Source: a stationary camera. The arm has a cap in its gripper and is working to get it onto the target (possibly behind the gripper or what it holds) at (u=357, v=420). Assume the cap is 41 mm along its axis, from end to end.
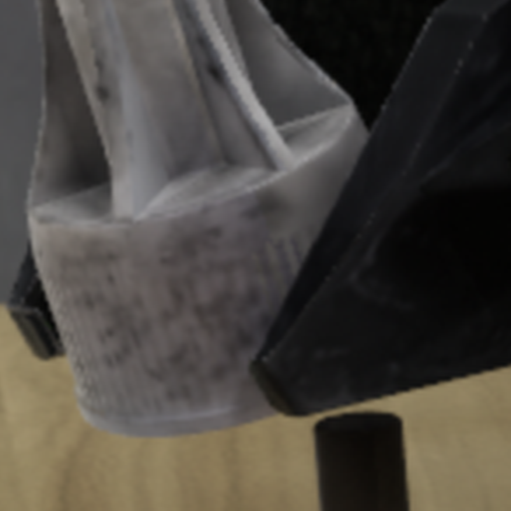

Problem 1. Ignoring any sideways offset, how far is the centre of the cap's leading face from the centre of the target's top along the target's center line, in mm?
6.4 mm

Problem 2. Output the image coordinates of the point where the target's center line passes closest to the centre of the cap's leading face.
(350, 340)

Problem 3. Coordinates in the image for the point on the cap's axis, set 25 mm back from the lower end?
(158, 59)

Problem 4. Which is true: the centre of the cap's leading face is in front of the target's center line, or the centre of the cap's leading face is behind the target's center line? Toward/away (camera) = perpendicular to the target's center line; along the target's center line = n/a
in front

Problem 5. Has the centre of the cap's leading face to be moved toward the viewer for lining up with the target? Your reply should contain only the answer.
no

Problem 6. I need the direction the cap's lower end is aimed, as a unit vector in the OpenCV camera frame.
[0.32, 0.90, 0.30]

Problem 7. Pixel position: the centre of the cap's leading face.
(253, 356)

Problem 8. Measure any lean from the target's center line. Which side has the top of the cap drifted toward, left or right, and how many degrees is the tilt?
Left, 11.6°

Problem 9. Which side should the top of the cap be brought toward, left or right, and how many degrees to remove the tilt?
Right, 11.6°

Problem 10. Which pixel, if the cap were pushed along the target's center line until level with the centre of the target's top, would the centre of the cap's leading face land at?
(261, 437)

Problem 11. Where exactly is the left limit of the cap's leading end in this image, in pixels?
(79, 406)

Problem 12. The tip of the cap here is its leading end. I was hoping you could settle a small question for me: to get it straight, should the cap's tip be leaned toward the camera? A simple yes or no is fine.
Yes

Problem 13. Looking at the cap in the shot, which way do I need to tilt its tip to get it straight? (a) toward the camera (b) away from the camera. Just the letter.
a
